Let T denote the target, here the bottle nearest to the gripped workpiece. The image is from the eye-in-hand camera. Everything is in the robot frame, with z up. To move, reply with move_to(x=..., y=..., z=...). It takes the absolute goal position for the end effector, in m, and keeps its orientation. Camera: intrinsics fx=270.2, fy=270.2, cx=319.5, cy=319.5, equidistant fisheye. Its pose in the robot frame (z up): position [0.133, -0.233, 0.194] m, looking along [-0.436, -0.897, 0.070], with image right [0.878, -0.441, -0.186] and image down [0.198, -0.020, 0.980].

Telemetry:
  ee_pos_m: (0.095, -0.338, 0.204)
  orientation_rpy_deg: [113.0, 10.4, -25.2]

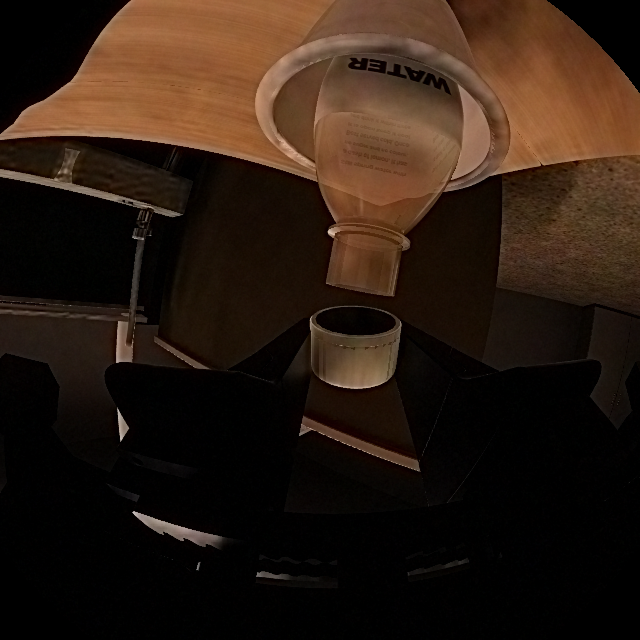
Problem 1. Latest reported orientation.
[113.0, 10.4, -25.2]
